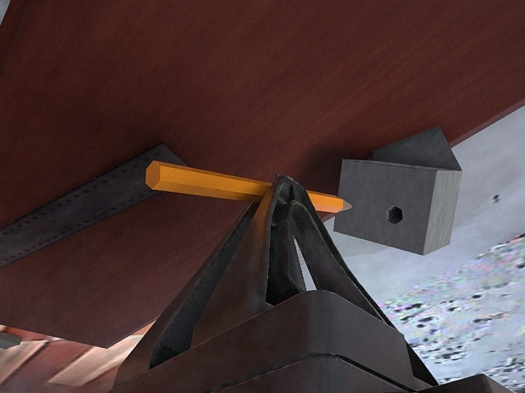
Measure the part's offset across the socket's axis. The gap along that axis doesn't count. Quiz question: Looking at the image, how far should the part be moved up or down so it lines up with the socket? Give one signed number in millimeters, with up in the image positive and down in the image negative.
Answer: -7.2 mm
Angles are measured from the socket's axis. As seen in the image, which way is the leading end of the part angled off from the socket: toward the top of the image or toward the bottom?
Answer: bottom
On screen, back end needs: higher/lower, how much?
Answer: Lower, 8°
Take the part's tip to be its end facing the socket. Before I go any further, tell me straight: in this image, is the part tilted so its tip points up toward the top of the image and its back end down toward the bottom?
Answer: No
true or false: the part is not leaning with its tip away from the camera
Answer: false
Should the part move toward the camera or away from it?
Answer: toward
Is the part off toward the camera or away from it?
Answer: away
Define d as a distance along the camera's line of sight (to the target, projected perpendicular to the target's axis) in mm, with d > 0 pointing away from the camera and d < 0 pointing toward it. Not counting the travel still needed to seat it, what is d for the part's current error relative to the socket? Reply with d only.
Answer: 6.3
